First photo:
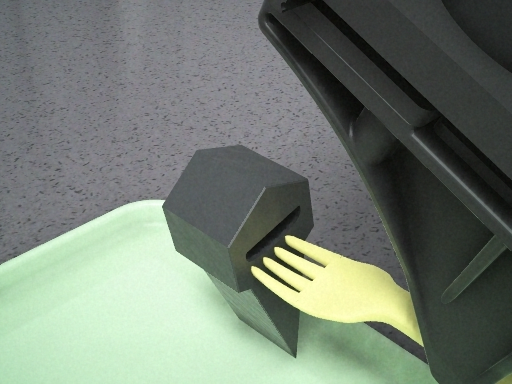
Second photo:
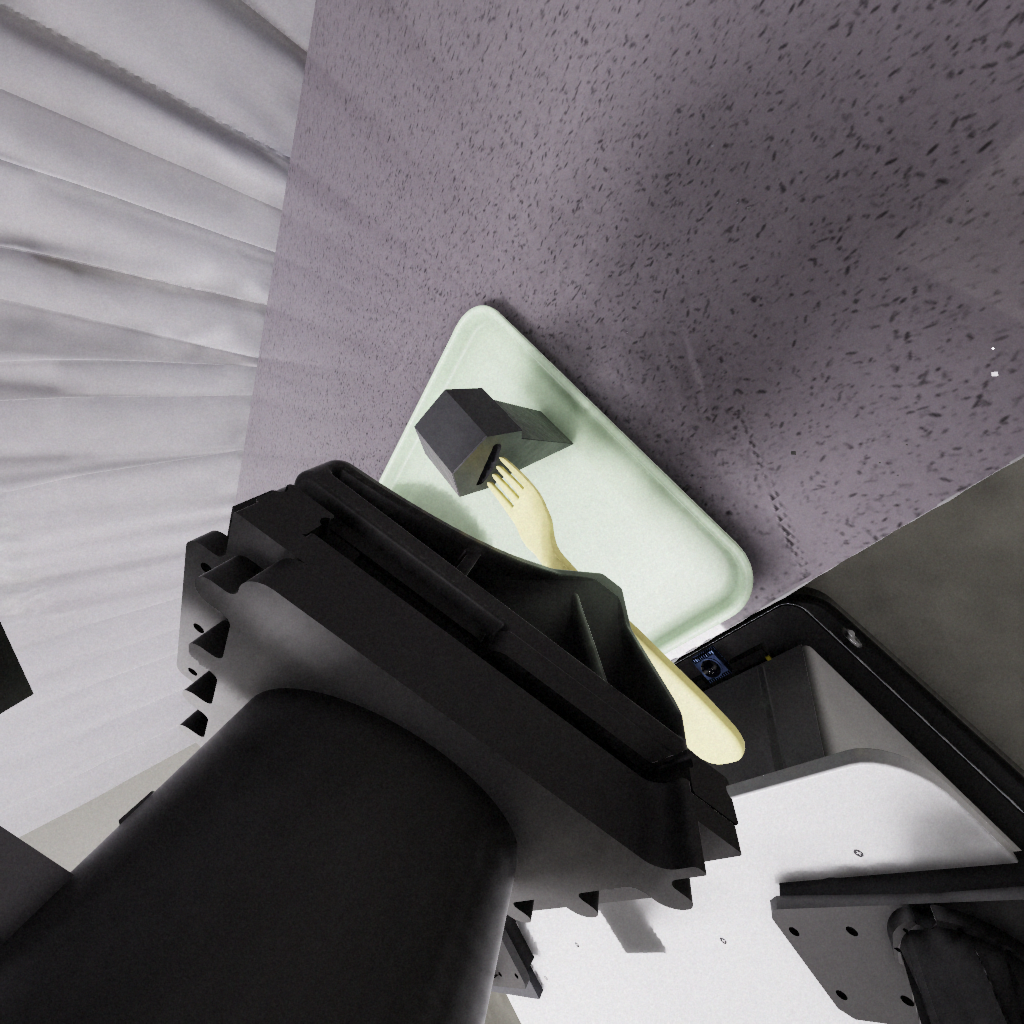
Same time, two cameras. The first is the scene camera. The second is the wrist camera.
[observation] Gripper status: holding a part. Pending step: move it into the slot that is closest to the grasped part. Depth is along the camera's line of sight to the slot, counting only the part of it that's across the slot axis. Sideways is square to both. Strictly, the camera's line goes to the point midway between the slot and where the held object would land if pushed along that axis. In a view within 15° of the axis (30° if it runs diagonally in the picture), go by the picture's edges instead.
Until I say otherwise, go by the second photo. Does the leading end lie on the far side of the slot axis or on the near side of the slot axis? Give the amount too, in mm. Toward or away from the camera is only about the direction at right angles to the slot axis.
far side, 7 mm

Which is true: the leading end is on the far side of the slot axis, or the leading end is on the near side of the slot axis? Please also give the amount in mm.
far side, 7 mm
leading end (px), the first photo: (269, 254)
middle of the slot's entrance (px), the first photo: (274, 236)
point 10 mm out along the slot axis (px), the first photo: (295, 248)
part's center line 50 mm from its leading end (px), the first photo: (384, 323)
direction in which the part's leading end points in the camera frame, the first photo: [-0.72, -0.40, 0.57]
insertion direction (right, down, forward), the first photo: [-0.72, -0.40, 0.57]
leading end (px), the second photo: (495, 469)
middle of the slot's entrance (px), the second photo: (490, 464)
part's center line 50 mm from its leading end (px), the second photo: (557, 540)
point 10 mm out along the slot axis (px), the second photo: (501, 478)
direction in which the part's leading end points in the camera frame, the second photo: [-0.62, -0.72, 0.33]
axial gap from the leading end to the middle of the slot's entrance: 1 mm
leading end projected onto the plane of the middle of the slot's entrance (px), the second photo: (494, 469)
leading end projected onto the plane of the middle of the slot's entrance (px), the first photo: (268, 253)

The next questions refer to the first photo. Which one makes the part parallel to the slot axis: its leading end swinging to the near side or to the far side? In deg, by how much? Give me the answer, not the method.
0 degrees
